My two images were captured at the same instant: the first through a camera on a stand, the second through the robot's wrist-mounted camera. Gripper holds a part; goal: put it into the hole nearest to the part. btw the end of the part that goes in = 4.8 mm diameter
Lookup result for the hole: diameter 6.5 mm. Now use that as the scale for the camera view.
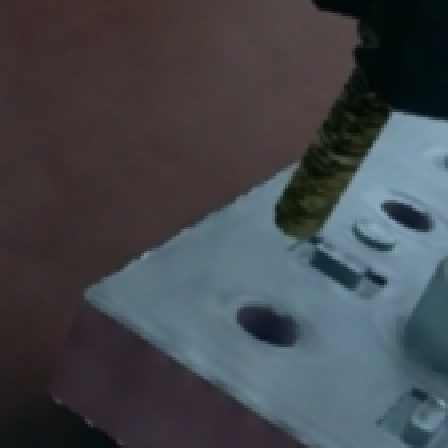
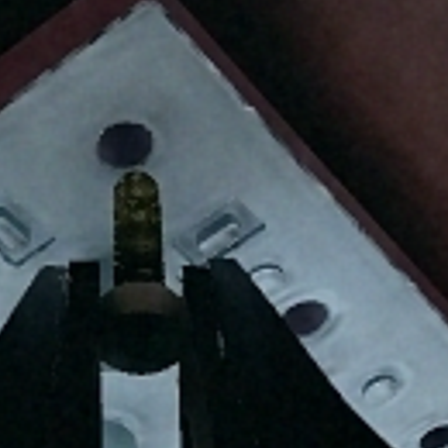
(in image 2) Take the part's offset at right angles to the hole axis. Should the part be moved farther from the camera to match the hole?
Yes

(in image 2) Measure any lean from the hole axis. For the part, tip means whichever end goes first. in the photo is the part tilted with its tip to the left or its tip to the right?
right

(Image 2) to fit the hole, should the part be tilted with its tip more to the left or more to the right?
left
